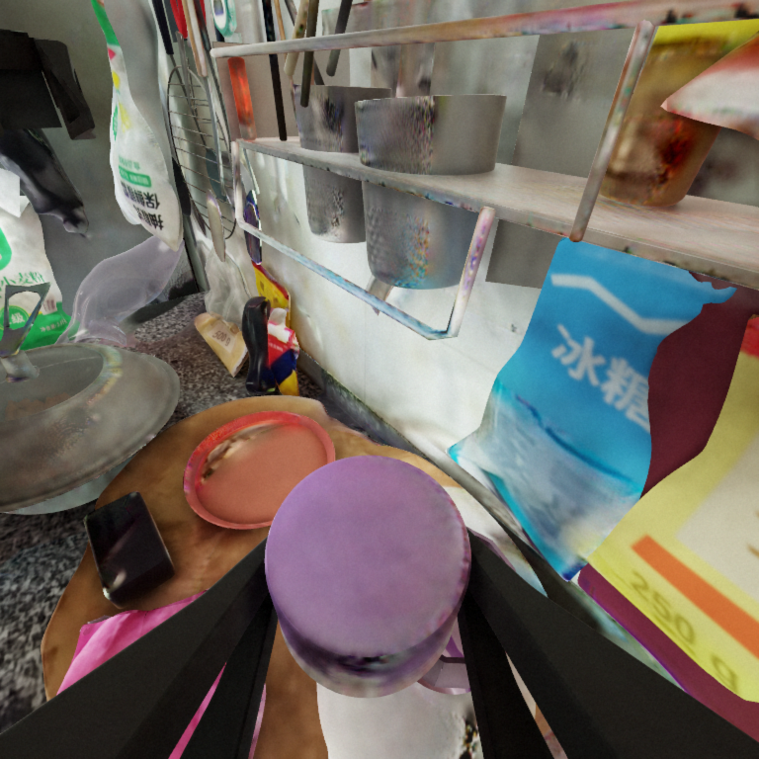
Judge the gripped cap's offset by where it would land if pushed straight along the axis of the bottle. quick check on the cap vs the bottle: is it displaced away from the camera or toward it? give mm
toward the camera, 14 mm
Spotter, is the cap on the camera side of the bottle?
Yes
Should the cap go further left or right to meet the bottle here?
right
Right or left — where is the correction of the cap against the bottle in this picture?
Right
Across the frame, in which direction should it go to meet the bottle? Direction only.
right
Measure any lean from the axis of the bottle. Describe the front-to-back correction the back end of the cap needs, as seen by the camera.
Leaning away from the camera
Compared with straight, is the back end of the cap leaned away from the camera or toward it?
Toward the camera
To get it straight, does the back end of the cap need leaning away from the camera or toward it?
Away from the camera
